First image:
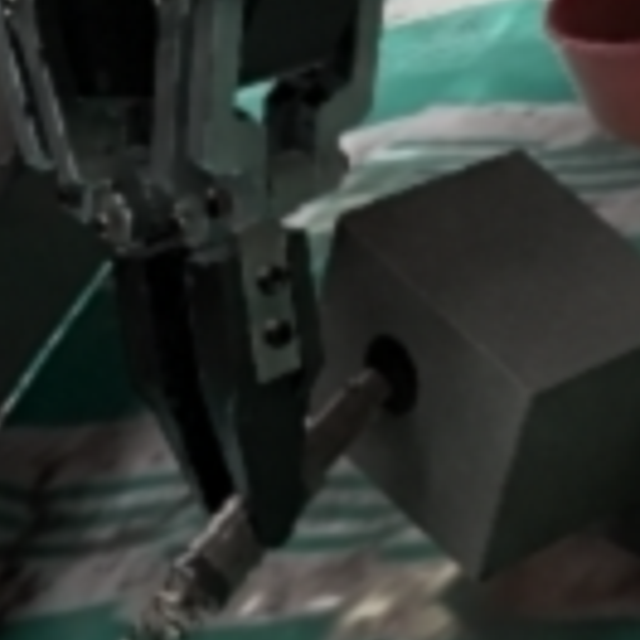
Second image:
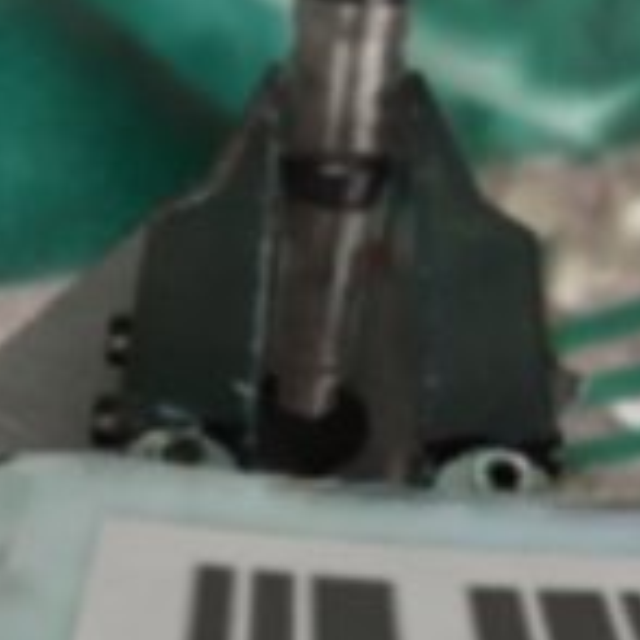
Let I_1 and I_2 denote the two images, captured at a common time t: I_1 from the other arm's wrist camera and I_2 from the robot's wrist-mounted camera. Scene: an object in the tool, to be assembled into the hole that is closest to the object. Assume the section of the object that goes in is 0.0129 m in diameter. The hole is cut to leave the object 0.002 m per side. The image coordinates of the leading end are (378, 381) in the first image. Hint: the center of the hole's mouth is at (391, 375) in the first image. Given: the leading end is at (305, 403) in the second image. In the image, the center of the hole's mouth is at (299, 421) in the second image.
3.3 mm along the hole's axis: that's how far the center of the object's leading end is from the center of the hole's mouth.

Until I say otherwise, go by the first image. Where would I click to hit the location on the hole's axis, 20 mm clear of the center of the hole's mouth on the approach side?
(313, 410)

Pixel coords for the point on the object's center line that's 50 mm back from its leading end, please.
(213, 567)

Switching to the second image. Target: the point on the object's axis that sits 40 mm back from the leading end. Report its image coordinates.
(342, 90)

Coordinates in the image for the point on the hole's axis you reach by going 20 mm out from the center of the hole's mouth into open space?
(315, 311)

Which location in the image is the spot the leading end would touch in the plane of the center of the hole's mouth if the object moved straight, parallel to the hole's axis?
(303, 420)

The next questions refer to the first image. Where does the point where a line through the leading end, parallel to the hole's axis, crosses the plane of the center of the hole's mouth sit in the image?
(390, 376)

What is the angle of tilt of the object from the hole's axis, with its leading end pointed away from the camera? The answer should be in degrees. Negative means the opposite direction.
-9

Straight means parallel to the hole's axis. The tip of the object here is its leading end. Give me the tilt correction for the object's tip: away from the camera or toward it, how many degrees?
Away from the camera, 9°
